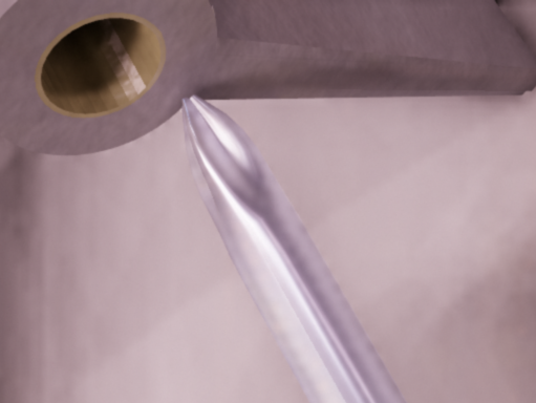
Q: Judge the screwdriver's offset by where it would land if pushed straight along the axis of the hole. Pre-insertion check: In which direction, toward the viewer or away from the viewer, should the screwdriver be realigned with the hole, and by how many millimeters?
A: Toward the viewer, 6.7 mm
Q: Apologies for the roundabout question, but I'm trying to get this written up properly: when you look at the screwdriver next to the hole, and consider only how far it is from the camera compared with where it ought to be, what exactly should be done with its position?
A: Move it closer to the camera
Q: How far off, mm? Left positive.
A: -4.4 mm
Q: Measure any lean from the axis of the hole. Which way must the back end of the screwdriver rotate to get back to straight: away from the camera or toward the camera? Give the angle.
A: Toward the camera, 3.3°
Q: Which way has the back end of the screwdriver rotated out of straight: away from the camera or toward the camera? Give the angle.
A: Away from the camera, 3.3°
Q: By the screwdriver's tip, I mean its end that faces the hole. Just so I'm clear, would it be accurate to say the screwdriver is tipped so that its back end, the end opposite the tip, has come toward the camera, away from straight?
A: No
